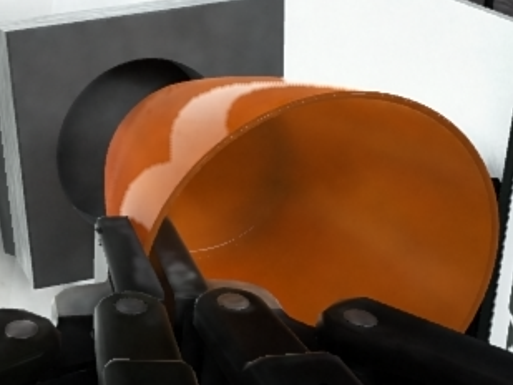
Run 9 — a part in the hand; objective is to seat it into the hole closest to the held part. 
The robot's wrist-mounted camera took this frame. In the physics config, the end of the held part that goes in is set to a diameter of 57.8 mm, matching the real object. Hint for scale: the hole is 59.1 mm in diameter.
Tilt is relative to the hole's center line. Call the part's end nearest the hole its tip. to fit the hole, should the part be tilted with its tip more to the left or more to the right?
left
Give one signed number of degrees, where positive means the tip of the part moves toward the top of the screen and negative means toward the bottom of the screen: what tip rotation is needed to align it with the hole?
-4
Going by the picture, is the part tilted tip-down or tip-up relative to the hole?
tip-up
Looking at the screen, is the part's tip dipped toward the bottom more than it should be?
No
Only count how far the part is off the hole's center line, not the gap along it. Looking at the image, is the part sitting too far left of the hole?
No
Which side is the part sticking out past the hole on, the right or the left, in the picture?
right
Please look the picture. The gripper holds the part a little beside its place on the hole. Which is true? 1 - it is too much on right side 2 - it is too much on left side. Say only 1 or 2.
1
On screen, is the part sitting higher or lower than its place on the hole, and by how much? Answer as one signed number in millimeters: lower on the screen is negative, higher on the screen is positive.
+2 mm
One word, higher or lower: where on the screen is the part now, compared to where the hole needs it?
higher
